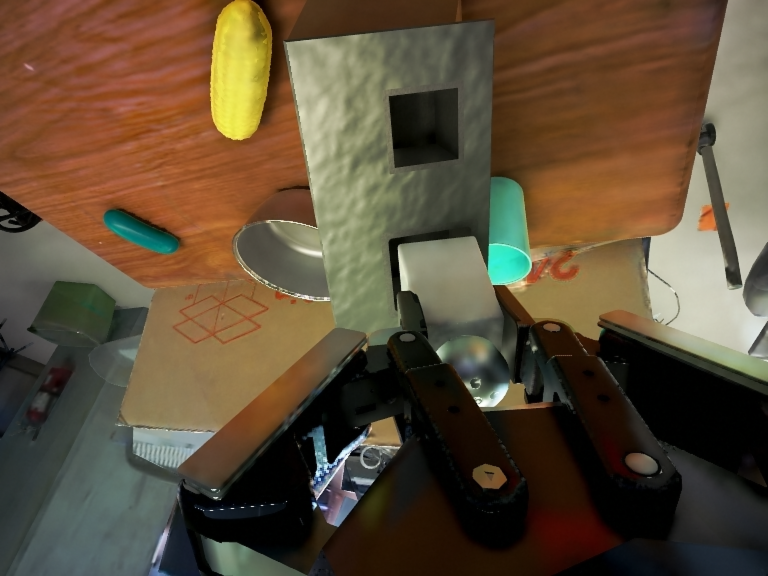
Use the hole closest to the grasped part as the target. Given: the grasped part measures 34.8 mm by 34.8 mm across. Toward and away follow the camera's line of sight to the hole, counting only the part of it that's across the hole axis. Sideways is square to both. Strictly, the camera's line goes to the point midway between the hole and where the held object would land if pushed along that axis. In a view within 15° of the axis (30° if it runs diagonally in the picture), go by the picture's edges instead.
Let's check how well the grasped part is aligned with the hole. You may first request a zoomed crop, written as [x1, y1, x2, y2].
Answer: [330, 150, 620, 440]
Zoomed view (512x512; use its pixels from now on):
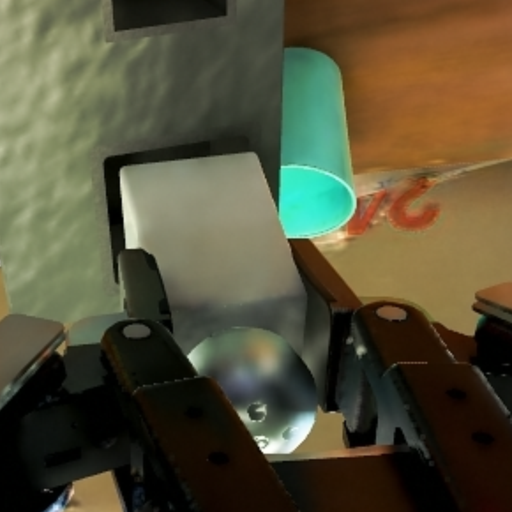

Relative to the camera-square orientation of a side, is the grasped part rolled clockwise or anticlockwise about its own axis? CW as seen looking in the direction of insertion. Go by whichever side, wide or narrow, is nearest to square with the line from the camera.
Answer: Clockwise

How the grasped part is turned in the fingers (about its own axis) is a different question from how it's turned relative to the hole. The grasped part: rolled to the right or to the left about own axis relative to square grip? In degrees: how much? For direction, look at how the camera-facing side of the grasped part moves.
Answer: Left, 3 deg

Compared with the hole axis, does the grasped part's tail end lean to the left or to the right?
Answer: Left

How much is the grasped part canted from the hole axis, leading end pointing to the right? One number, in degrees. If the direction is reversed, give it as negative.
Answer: 8
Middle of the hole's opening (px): (179, 212)
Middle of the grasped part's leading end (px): (189, 217)
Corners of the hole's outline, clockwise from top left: (102, 157), (249, 134), (248, 262), (115, 285)
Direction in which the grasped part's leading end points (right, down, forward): [-0.05, -0.53, 0.84]
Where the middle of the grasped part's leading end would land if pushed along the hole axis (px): (186, 211)
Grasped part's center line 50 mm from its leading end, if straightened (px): (256, 324)
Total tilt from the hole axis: 8 deg
